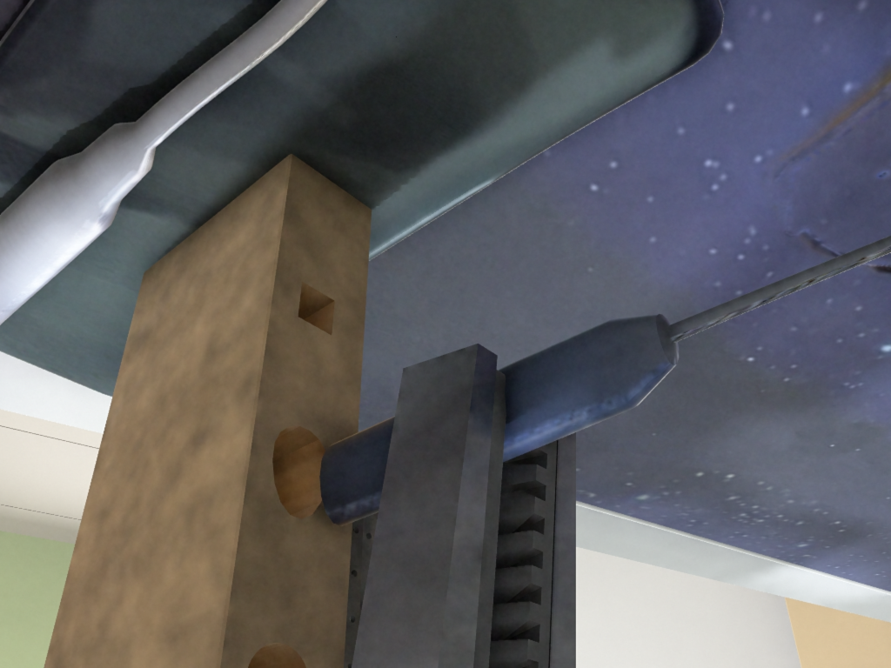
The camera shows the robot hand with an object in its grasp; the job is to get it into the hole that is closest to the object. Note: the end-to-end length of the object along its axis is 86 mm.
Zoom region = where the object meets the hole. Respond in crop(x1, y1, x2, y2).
crop(260, 208, 720, 668)
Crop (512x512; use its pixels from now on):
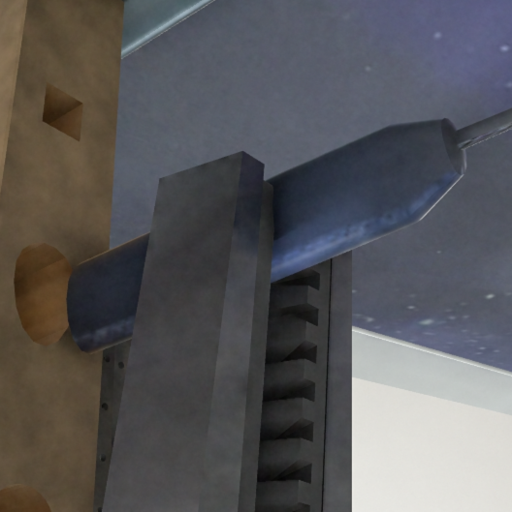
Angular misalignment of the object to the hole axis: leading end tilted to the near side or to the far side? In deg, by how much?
far side, 1°
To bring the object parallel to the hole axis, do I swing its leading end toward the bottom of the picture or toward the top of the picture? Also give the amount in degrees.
0°
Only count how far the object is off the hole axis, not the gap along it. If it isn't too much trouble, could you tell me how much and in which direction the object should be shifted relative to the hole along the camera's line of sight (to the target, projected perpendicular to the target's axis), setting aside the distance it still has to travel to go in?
4.6 mm toward the camera
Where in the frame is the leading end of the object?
(86, 308)
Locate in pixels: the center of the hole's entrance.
(44, 293)
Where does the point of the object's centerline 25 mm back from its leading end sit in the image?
(231, 248)
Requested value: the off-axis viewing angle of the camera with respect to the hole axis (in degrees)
44°
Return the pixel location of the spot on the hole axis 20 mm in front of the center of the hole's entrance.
(157, 241)
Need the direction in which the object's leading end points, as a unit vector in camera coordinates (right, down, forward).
[-0.73, 0.38, 0.56]
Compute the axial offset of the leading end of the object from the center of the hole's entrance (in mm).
1.1 mm
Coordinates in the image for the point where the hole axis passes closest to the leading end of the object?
(50, 290)
